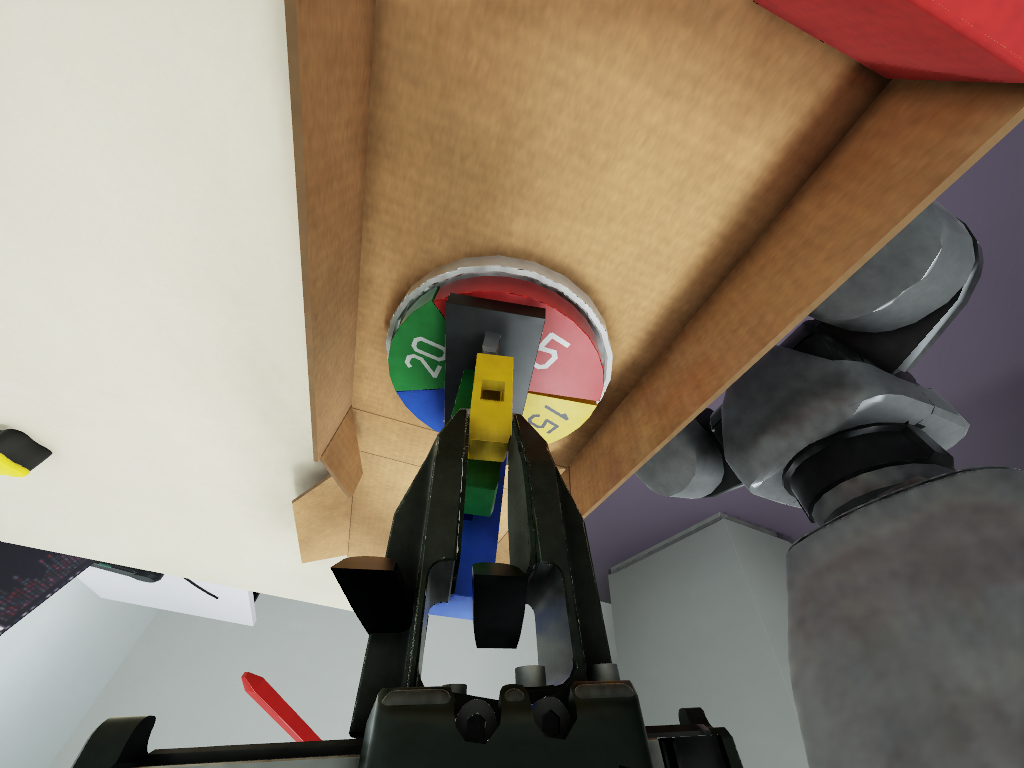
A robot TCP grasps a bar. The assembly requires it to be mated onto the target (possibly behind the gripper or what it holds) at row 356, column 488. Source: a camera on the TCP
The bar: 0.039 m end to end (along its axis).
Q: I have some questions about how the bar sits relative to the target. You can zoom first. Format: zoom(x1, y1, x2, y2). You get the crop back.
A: zoom(440, 330, 540, 430)
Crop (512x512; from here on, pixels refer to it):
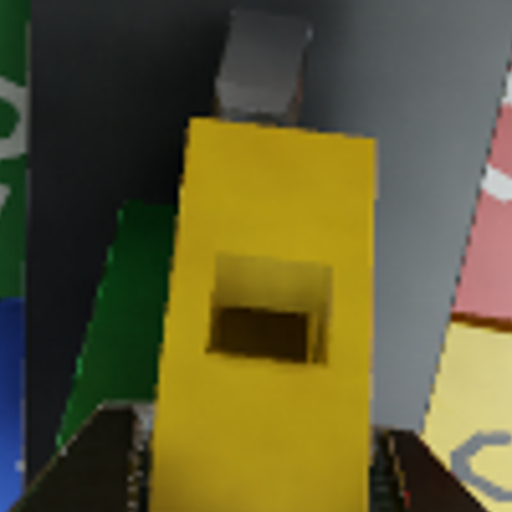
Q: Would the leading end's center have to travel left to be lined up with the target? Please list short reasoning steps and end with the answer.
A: Leading end at (273, 191), target at (250, 136)
Gap along the axis ≈ 2.5 mm
Pushed straight on, it lands at (277, 170)
Its miss has a component of 33.2 px right
Scale that way ≈ 12.81 px/mm
Offset = 33.2 / 12.81 = 2.6 mm
=> yes
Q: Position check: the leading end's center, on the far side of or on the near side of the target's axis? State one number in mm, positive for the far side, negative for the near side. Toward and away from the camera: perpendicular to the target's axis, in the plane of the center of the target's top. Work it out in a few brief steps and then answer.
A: Leading end at (273, 191), target at (250, 136)
Gap along the axis ≈ 2.5 mm
Pushed straight on, it lands at (277, 170)
Its miss has a component of 28.1 px to the far side
Scale that way ≈ 9.85 px/mm
Offset = 28.1 / 9.85 = 2.9 mm
=> 2.9
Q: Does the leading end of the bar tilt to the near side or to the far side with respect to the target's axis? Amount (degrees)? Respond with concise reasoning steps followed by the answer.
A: Leading end at (273, 191)
20 mm back along its center line: (259, 391)
If it were straight, that would be at (240, 375)
The difference has a component of 13.3 px to the far side
At about 9.78 px/mm, that's 13.3 / 9.78 = 1.4 mm
Its rear end leans asin(1.4 / 20) = 4° that way, so its leading end points to the near side
=> near side, 4°
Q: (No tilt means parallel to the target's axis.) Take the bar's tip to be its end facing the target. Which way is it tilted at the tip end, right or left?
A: left
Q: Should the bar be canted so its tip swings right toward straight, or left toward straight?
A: Right
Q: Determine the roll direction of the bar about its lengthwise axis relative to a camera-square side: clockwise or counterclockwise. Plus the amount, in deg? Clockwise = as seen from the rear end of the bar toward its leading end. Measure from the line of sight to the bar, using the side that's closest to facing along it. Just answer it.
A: clockwise, 3°
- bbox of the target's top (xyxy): [210, 101, 291, 170]
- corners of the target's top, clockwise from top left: (216, 101), (291, 113), (283, 170), (210, 158)
